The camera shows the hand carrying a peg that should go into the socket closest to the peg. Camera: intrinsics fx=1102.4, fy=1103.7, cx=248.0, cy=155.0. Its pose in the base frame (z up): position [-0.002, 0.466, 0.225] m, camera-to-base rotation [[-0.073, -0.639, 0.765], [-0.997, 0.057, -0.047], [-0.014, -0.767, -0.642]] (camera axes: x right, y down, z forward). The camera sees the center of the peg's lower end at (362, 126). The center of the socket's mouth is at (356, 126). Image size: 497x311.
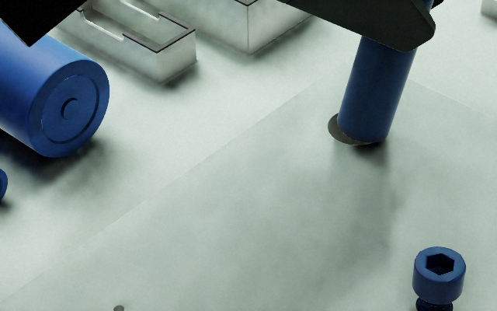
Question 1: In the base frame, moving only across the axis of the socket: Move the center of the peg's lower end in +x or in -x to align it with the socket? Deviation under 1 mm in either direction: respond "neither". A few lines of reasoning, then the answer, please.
Move right ≈ -1.9 mm, along [-0.19, -0.98, 0.00]
Move away from the camera ≈ 3.9 mm, along [0.98, -0.19, 0.00]
x: -1.9 × -0.19 + 3.9 × 0.98 = 4.2 mm
Final answer: +x

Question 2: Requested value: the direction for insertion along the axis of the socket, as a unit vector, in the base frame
[0.00, 0.00, -1.00]

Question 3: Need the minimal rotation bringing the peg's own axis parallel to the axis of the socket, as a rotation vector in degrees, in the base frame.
[-11, 1, 0]

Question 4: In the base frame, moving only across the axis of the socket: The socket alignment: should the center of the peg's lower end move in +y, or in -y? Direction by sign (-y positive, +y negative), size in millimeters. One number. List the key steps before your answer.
Move right ≈ -1.9 mm, along [-0.19, -0.98, 0.00]
Move away from the camera ≈ 3.9 mm, along [0.98, -0.19, 0.00]
y: -1.9 × -0.98 + 3.9 × -0.19 = 1.1 mm
Final answer: -1.1

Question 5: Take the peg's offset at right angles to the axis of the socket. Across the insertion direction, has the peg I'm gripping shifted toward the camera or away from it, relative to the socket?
It has shifted toward the camera.

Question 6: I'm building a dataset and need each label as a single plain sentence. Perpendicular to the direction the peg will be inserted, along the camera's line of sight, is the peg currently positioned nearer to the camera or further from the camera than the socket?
It is positioned nearer to the camera.

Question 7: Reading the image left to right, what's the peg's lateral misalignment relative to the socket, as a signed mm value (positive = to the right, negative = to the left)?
+1.9 mm

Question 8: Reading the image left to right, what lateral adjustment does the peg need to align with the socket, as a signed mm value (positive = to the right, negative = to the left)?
-1.9 mm

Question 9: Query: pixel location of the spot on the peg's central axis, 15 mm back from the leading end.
(375, 86)

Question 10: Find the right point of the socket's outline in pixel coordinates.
(384, 128)

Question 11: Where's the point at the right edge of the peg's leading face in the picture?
(388, 132)

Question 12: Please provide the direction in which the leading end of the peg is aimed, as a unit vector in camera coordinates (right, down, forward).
[-0.18, 0.75, 0.63]

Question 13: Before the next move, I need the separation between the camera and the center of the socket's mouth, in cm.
33.1 cm

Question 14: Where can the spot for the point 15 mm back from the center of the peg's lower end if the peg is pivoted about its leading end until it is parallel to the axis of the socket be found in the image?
(365, 85)

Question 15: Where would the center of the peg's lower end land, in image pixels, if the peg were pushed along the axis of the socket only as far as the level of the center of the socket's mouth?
(361, 135)
